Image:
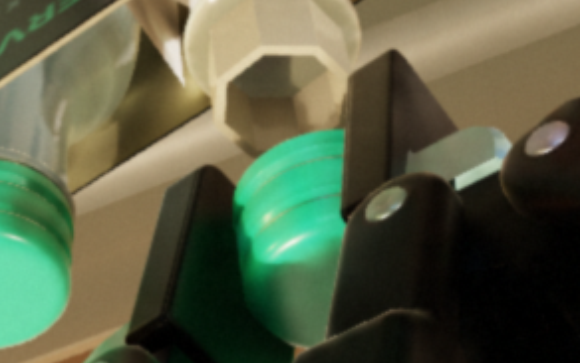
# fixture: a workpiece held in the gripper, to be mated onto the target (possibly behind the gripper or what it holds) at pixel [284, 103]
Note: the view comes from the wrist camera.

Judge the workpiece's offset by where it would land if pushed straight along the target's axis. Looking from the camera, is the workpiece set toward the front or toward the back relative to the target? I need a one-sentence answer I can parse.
It is set toward the back.

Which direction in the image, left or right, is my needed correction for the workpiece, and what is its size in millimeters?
Left, 3.1 mm

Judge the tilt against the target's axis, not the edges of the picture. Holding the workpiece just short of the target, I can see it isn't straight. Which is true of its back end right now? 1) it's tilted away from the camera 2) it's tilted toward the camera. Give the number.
1
